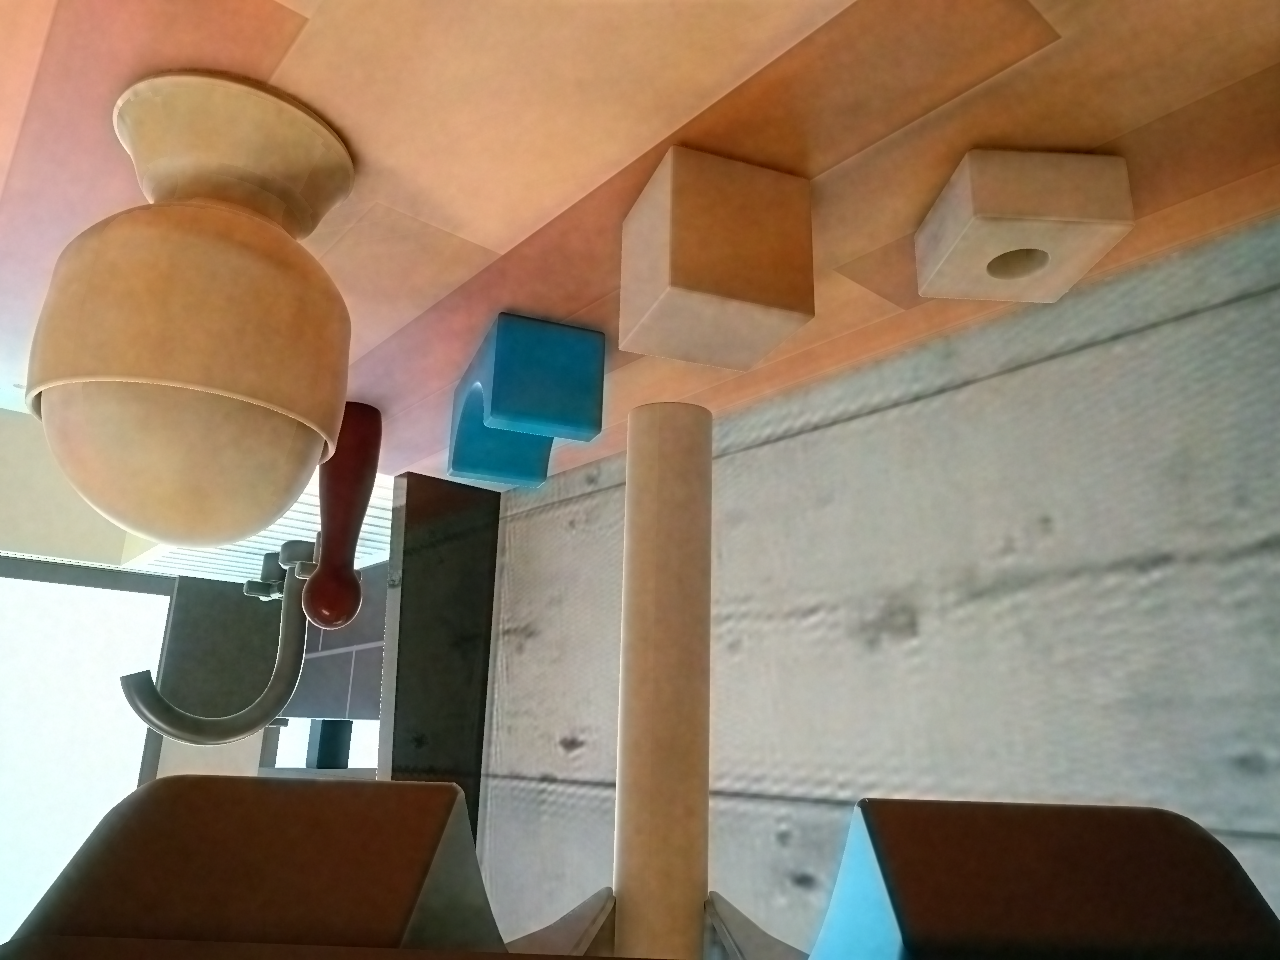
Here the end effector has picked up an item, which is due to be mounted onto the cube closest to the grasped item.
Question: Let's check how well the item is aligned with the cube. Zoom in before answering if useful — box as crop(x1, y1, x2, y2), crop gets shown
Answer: crop(360, 120, 970, 730)
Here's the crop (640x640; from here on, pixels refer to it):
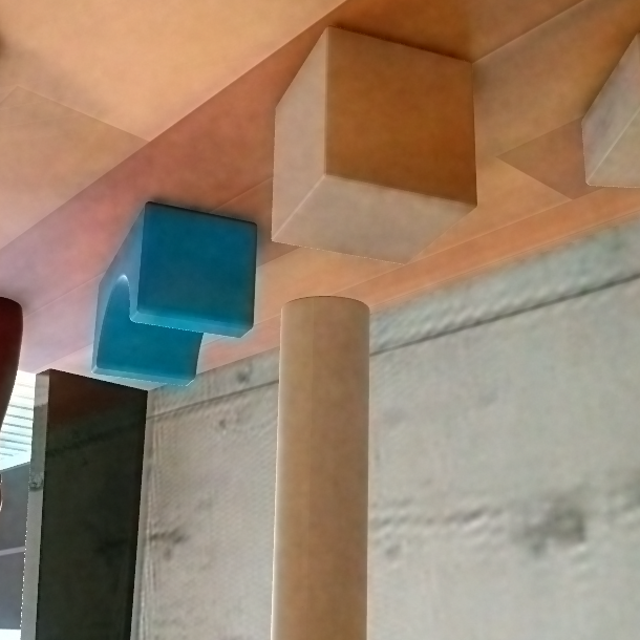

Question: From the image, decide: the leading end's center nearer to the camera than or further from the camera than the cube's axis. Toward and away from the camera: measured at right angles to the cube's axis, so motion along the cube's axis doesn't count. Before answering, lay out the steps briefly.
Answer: Leading end at (325, 308), cube at (369, 225)
Gap along the axis ≈ 18.2 mm
Pushed straight on, it lands at (327, 213)
Its miss has a component of 12.4 px nearer to the camera
Scale that way ≈ 2.47 px/mm
Offset = 12.4 / 2.47 = 5.0 mm
Answer: nearer

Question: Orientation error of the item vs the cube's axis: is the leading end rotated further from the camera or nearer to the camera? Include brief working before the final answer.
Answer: If it were straight, the item would be seen about 69° from end-on
It's seen about 74° from end-on
Its rear end leans 74 - 69 = 5° further from the camera, so its leading end points nearer to the camera
Answer: nearer

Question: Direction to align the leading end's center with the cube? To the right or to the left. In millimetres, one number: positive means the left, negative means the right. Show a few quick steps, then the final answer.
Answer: Leading end at (325, 308), cube at (369, 225)
Gap along the axis ≈ 18.2 mm
Pushed straight on, it lands at (327, 213)
Its miss has a component of 42.9 px to the left
Scale that way ≈ 5.51 px/mm
Offset = 42.9 / 5.51 = 7.8 mm
Answer: -7.8
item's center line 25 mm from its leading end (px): (324, 450)
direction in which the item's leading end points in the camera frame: [0.02, -0.98, 0.21]
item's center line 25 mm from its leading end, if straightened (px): (323, 448)
